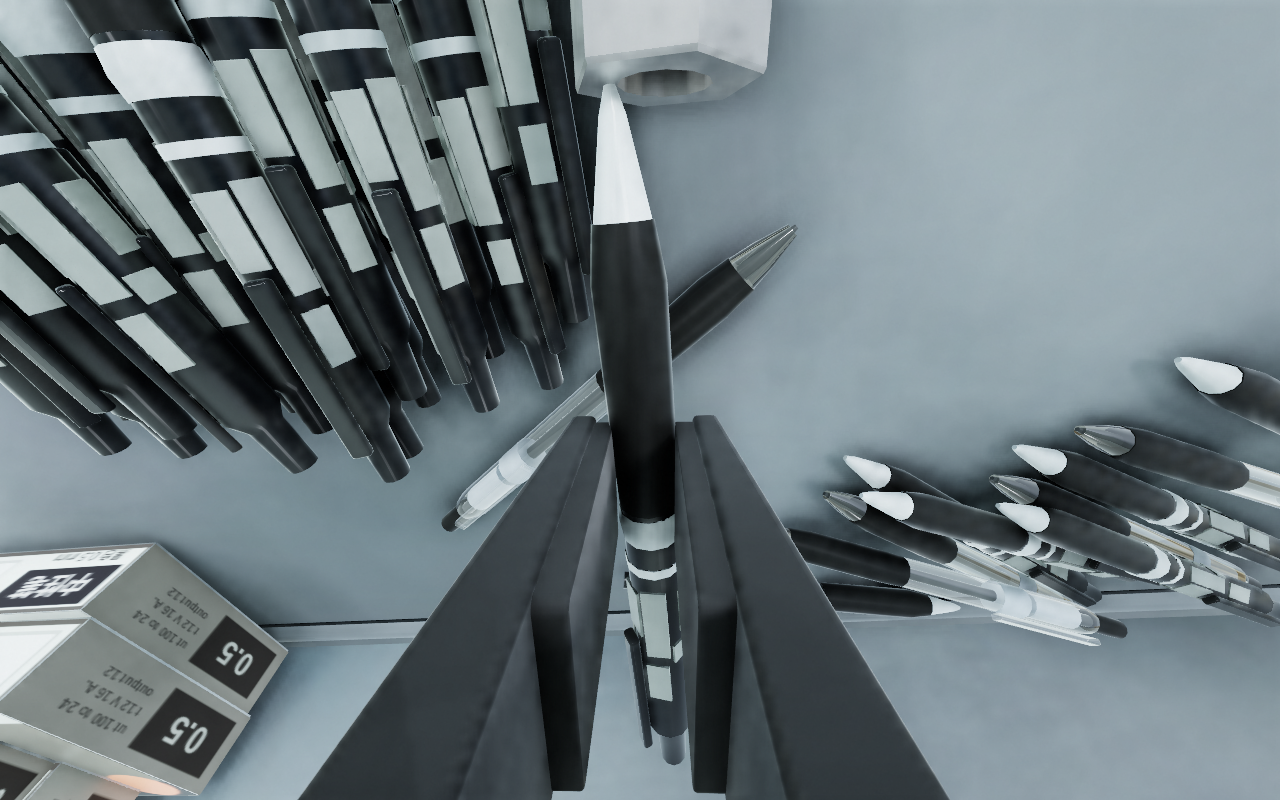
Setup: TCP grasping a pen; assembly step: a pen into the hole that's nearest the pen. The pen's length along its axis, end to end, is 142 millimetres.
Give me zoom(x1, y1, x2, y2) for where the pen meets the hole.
zoom(350, 0, 820, 470)
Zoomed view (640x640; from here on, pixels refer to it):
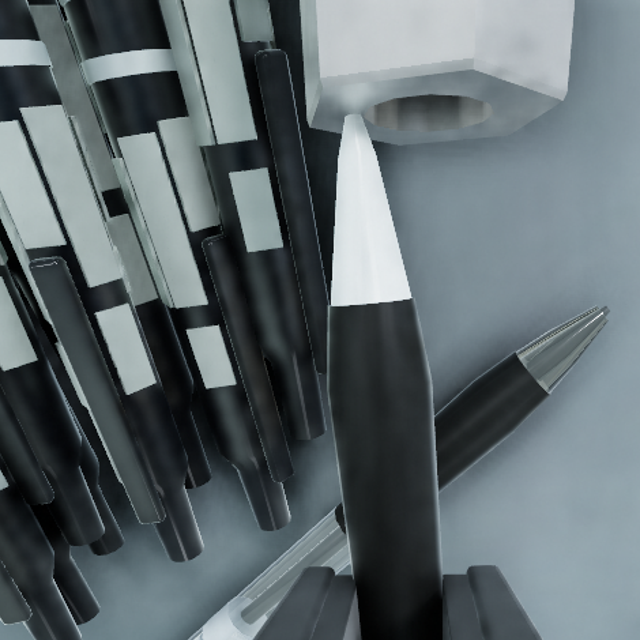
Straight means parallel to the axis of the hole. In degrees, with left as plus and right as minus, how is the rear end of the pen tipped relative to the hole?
-4°
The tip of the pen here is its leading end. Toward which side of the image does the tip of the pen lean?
Left
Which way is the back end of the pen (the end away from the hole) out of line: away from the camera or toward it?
Away from the camera
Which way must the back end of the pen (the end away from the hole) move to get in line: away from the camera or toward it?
Toward it
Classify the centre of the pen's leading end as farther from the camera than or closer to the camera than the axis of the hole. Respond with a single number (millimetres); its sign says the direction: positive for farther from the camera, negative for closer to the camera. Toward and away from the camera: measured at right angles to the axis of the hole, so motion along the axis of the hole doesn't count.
-2.7
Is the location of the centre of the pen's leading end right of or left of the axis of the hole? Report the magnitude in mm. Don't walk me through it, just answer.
6.7 mm left
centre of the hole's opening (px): (428, 114)
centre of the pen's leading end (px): (353, 116)
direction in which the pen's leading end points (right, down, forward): [-0.09, -0.90, -0.42]
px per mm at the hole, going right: 11.0
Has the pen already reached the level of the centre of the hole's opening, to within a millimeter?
yes
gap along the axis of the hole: 0.6 mm
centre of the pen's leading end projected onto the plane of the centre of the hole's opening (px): (352, 107)
